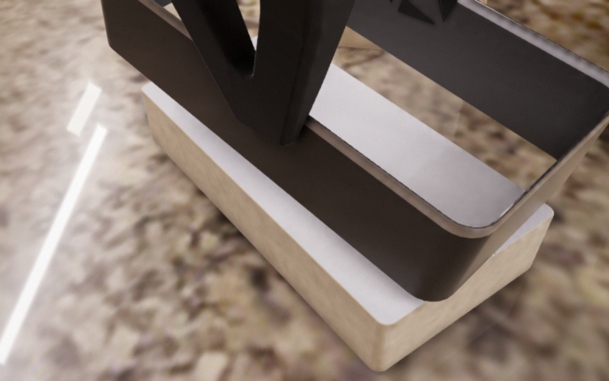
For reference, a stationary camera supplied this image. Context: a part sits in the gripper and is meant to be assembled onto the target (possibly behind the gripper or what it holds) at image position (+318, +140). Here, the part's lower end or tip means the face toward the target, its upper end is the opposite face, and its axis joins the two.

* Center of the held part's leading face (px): [320, 99]
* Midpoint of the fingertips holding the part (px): [349, 67]
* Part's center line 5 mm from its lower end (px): [323, 83]
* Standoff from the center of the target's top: 12 mm
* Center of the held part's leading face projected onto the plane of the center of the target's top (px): [319, 140]

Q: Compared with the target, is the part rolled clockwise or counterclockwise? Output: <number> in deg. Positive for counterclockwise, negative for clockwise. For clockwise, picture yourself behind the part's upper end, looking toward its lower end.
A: 9

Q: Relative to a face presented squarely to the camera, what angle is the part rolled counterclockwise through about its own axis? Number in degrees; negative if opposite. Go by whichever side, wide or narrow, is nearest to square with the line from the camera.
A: -35

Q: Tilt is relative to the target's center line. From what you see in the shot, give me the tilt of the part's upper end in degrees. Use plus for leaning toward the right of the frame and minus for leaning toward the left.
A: 7°

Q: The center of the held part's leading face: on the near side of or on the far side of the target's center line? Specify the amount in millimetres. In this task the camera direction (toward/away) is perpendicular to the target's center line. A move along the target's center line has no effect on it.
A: 0 mm

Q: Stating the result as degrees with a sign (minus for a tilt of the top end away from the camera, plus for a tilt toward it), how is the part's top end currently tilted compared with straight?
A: +7°

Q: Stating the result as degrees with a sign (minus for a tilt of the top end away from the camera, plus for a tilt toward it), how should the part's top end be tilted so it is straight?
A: -7°
